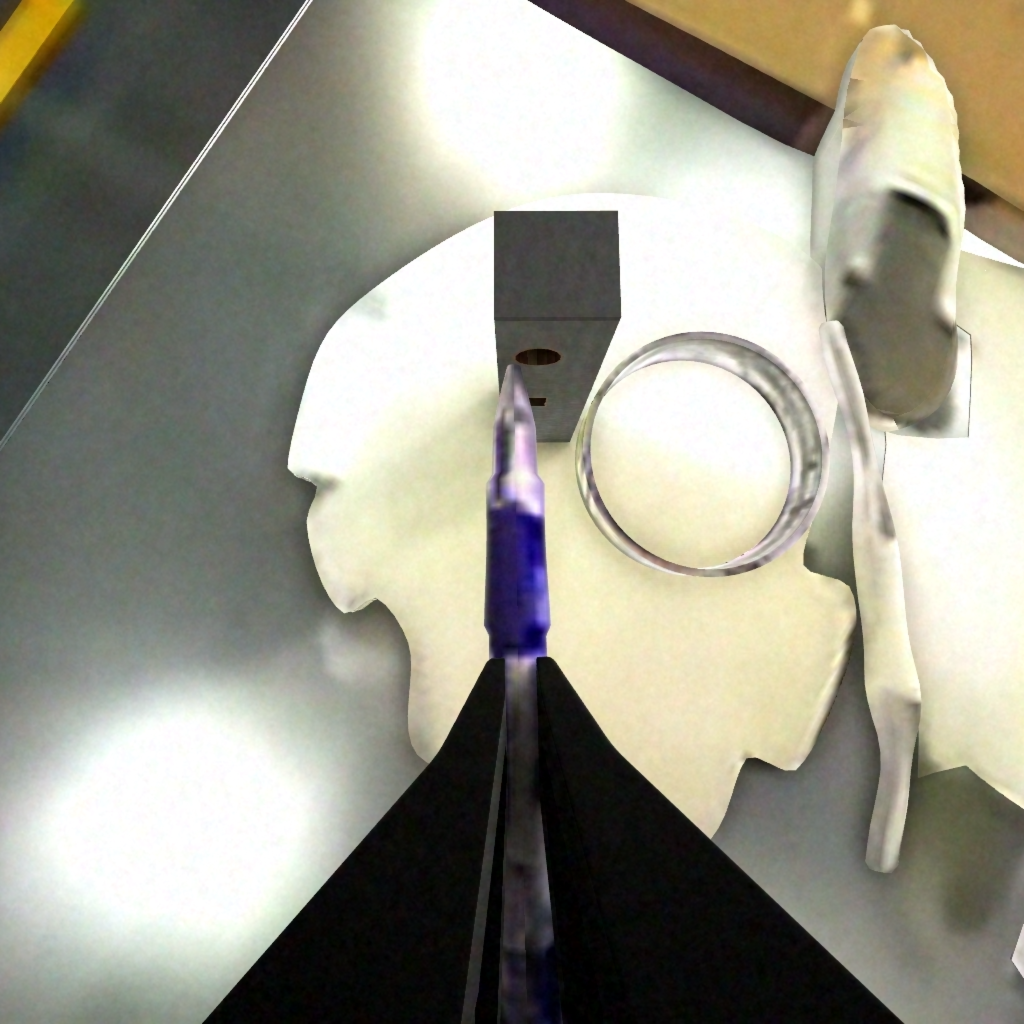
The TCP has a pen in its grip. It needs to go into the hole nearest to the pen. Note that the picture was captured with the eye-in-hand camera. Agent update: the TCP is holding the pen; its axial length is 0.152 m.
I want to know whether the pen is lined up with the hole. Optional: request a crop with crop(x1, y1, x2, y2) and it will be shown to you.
crop(420, 300, 630, 510)
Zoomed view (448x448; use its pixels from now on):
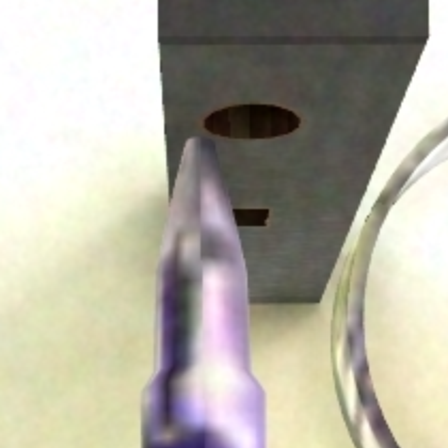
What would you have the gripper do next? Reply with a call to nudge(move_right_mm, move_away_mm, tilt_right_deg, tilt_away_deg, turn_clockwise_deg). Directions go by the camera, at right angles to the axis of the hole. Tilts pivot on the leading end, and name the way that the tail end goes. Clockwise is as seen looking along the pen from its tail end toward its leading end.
nudge(5.4, 3.9, -1, 3, 0)
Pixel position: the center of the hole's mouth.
[251, 123]
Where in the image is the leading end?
[199, 142]
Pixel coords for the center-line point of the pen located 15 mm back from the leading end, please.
[202, 284]
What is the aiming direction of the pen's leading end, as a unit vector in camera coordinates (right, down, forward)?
[-0.02, -0.98, 0.18]
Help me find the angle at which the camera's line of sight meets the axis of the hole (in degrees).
67
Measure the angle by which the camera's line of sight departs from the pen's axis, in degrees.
65
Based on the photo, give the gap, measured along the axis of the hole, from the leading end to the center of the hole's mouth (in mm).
3.5
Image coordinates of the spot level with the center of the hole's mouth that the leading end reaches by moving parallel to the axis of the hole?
[199, 108]
